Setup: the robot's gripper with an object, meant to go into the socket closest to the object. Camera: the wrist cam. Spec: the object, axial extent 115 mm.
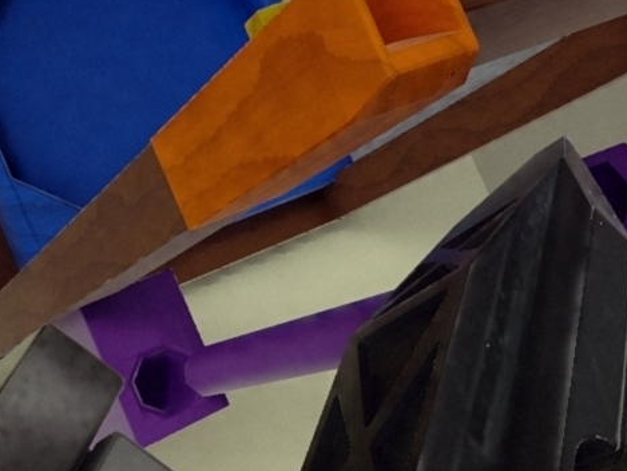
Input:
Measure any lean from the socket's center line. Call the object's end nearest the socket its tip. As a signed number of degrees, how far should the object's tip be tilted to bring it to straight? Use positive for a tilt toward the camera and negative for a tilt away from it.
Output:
-5°
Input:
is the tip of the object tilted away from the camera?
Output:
no
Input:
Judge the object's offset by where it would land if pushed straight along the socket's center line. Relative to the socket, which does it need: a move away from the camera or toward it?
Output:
toward
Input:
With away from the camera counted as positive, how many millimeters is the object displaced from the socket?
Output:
4.6 mm
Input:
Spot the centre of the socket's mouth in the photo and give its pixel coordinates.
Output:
(166, 380)
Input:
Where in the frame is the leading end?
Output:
(201, 372)
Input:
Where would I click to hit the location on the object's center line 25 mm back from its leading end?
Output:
(262, 357)
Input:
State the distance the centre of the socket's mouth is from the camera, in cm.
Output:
20.8 cm
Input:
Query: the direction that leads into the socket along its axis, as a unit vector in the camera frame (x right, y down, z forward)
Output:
[-0.48, 0.24, 0.84]
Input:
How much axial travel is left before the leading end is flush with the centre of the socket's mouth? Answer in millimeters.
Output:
7.3 mm
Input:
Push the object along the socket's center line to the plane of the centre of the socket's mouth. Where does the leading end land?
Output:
(189, 376)
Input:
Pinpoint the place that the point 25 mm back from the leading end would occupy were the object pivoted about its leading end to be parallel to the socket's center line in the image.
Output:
(249, 358)
